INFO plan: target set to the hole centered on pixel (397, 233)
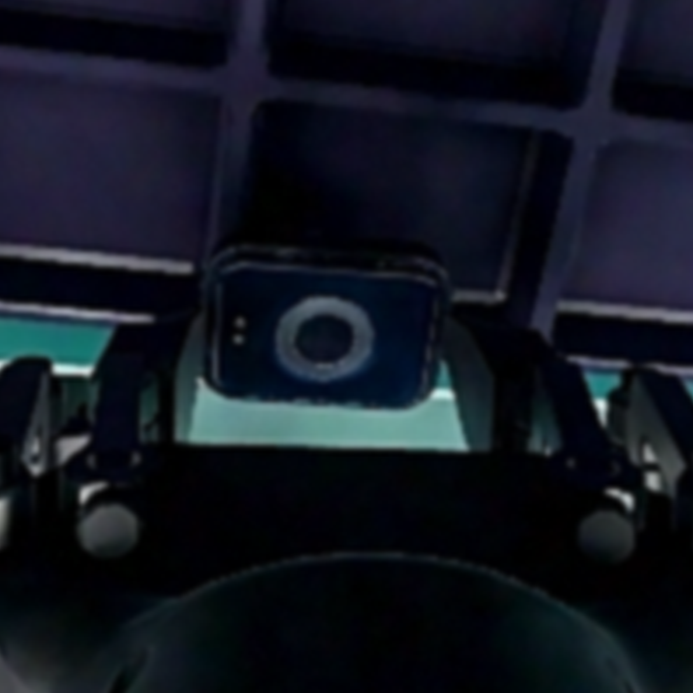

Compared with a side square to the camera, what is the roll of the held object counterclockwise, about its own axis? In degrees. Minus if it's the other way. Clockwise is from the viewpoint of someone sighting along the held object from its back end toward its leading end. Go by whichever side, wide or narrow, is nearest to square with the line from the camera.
-8
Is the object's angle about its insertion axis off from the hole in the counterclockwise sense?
Yes.
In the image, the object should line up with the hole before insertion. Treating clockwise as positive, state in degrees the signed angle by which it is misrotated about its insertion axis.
-2°
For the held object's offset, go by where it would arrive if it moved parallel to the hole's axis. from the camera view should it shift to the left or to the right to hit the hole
to the right
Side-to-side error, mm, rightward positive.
-18 mm
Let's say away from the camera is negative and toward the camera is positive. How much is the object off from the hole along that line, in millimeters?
-13 mm
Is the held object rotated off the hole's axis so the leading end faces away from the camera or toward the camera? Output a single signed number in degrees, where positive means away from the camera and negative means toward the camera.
0
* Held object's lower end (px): [323, 309]
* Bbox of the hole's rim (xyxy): [225, 95, 580, 357]
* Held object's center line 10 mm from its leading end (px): [324, 337]
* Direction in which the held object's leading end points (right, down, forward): [-0.02, -0.37, 0.93]
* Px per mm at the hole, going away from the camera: 4.1
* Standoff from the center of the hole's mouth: 6 mm
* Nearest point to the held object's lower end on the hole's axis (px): [400, 247]
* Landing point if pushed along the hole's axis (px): [322, 294]
